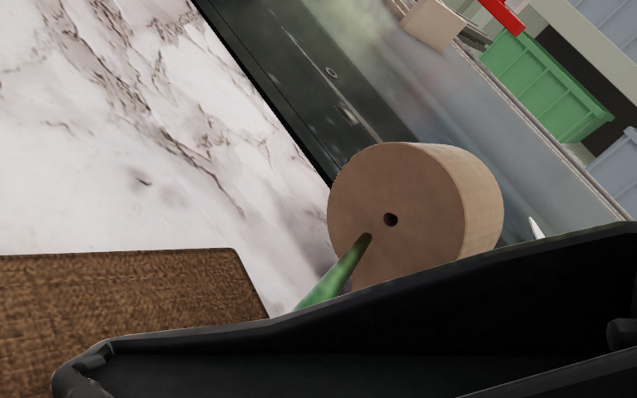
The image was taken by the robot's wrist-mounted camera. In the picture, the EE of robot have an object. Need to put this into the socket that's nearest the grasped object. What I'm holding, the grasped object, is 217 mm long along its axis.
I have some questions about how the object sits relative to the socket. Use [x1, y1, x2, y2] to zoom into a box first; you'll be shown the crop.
[310, 170, 430, 290]
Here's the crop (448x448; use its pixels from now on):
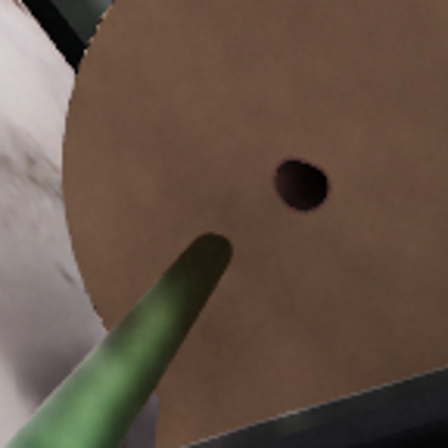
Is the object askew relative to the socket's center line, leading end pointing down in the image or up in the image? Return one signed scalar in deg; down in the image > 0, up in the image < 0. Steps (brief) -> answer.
Leading end at (217, 243)
20 mm back along its center line: (146, 345)
If it were straight, that would be at (65, 280)
The difference has a component of 80.9 px down in the image
At about 15.54 px/mm, that's 80.9 / 15.54 = 5.2 mm
Its back end leans asin(5.2 / 20) = 15° that way, so its leading end points up in the image
Answer: -15
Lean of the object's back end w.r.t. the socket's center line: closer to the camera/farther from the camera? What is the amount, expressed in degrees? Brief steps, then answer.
Leading end at (217, 243)
20 mm back along its center line: (146, 345)
If it were straight, that would be at (65, 280)
The difference has a component of 54.6 px closer to the camera
At about 12.95 px/mm, that's 54.6 / 12.95 = 4.2 mm
Its back end leans asin(4.2 / 20) = 12° that way, so its leading end points farther from the camera
Answer: Closer, 12 deg
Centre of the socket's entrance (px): (300, 186)
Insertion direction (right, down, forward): [0.57, -0.06, 0.82]
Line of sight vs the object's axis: 23 deg
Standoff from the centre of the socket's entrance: 15.3 mm
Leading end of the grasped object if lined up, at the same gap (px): (205, 205)
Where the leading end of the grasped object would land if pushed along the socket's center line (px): (311, 221)
